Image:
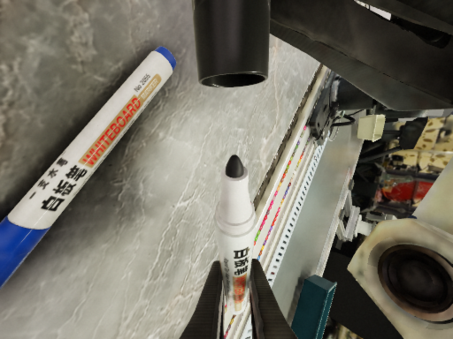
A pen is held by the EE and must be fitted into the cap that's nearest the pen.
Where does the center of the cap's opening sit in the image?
(232, 81)

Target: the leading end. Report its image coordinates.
(234, 155)

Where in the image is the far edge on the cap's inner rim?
(233, 86)

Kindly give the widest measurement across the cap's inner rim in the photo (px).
61 px

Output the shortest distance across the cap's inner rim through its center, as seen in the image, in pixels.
12 px

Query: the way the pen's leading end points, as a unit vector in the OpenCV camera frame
[-0.04, -0.78, -0.62]

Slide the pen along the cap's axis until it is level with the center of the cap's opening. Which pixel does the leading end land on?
(232, 80)

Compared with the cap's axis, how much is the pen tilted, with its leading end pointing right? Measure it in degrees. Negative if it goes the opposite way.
1

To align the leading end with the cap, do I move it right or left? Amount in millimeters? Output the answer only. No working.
right, 0.1 mm

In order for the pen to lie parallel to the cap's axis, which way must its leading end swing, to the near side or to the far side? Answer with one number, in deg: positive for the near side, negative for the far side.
-21

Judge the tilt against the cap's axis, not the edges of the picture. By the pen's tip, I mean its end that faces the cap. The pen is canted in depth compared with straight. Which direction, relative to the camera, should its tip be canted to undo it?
Away from the camera
